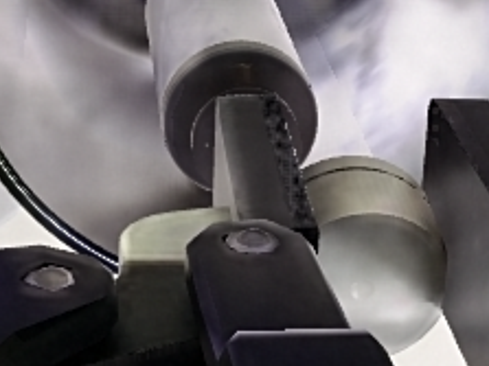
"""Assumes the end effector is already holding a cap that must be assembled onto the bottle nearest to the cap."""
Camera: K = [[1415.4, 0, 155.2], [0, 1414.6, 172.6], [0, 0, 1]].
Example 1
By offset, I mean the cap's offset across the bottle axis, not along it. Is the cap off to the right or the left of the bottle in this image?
The right

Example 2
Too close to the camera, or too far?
Too close.

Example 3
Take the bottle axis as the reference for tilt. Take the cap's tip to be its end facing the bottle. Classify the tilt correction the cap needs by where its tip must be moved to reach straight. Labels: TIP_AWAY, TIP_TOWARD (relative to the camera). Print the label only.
TIP_AWAY

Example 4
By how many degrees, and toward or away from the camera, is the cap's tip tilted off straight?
4 degrees, toward the camera.
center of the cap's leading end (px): (344, 230)
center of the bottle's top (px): (247, 149)
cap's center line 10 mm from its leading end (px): (358, 274)
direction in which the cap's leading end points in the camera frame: [-0.04, -0.48, 0.87]
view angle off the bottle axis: 24°
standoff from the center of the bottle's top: 35 mm
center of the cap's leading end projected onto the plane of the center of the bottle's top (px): (302, 122)
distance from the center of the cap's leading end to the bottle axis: 9 mm
